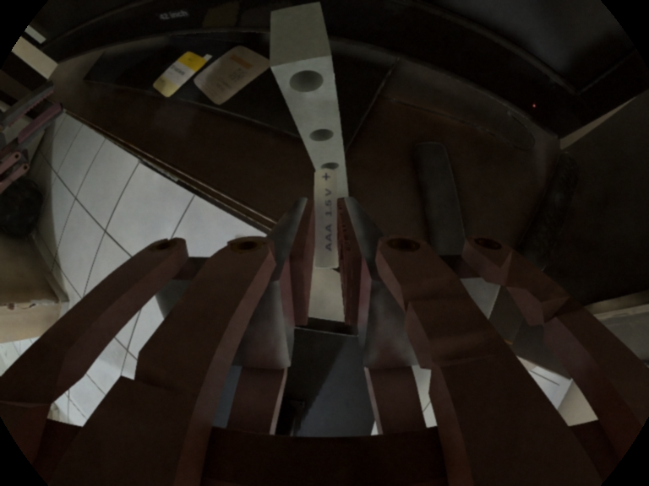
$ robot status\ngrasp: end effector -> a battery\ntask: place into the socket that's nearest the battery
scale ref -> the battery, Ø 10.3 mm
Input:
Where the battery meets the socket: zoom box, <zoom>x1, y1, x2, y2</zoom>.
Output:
<zoom>240, 80, 410, 250</zoom>
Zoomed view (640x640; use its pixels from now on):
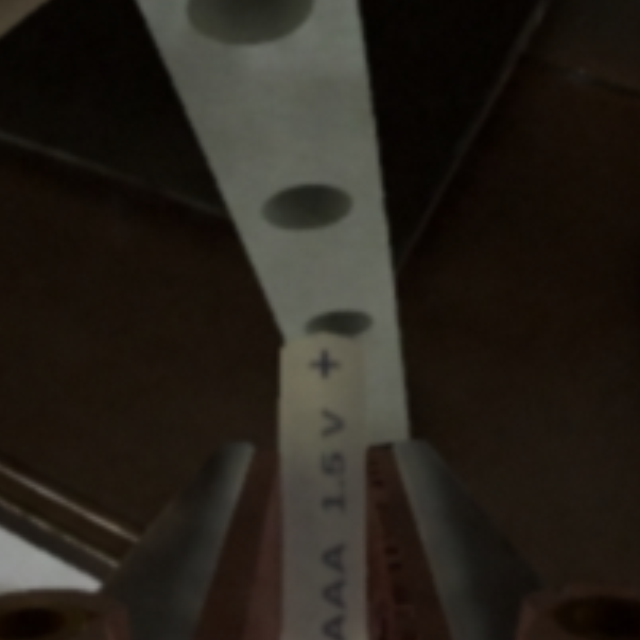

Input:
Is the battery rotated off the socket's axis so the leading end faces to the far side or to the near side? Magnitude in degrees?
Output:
far side, 2 deg

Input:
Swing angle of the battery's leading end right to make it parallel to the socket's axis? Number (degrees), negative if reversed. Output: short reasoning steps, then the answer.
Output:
Leading end at [323, 340]
30 mm back along its center line: [324, 583]
If it were straight, that would be at [351, 583]
The difference has a component of 27.0 px left
At about 8.74 px/mm, that's 27.0 / 8.74 = 3.1 mm
Its tail end leans asin(3.1 / 30) = 6° that way, so its leading end points right
Answer: -6

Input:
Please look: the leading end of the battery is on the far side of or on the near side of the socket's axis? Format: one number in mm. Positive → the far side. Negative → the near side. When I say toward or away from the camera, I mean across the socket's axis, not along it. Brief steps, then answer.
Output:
Leading end at [323, 340], socket at [307, 208]
Gap along the axis ≈ 20.5 mm
Pushed straight in, it lands at [305, 198]
Its miss has a component of 9.7 px to the near side
Scale that way ≈ 3.81 px/mm
Offset = 9.7 / 3.81 = 2.5 mm
Answer: -2.5
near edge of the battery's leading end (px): [321, 323]
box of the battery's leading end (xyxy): [281, 323, 365, 357]
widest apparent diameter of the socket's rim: 92 px
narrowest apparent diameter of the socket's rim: 45 px
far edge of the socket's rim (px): [309, 229]
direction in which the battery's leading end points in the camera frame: [0.00, -0.99, 0.13]
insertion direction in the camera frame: [-0.11, -0.99, 0.11]
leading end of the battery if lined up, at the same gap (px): [324, 348]
